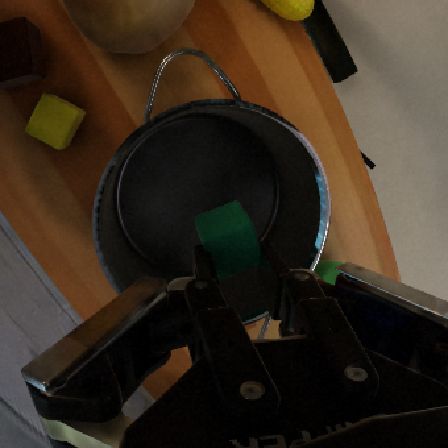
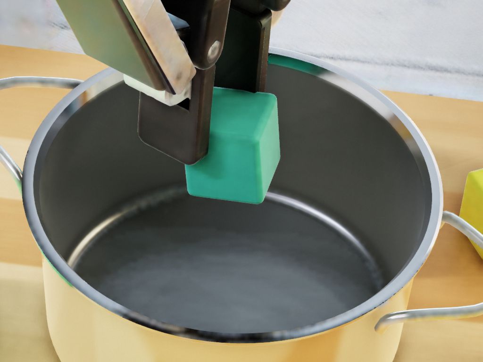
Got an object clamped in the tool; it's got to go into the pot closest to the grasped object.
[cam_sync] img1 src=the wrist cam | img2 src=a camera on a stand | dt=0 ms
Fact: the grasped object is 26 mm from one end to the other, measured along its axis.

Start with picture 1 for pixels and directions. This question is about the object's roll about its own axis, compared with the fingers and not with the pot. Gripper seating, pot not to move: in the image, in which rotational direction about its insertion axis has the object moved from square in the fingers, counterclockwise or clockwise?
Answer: Counterclockwise
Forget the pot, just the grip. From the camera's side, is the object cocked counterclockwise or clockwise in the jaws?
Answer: counterclockwise
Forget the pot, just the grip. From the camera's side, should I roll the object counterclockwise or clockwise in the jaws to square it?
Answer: clockwise
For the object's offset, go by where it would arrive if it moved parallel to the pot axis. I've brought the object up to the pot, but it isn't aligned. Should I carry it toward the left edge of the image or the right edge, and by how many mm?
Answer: The left edge, 0.7 mm
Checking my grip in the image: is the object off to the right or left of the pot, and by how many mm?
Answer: Right, 0.7 mm
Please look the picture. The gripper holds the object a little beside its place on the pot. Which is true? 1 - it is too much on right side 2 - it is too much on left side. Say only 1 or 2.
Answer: 1
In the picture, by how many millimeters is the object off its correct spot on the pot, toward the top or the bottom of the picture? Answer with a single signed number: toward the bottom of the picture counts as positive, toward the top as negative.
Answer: -0.9 mm
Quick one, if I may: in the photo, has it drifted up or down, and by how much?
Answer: Up, 0.9 mm
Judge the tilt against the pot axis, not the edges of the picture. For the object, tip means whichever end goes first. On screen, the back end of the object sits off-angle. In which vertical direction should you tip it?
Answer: Up
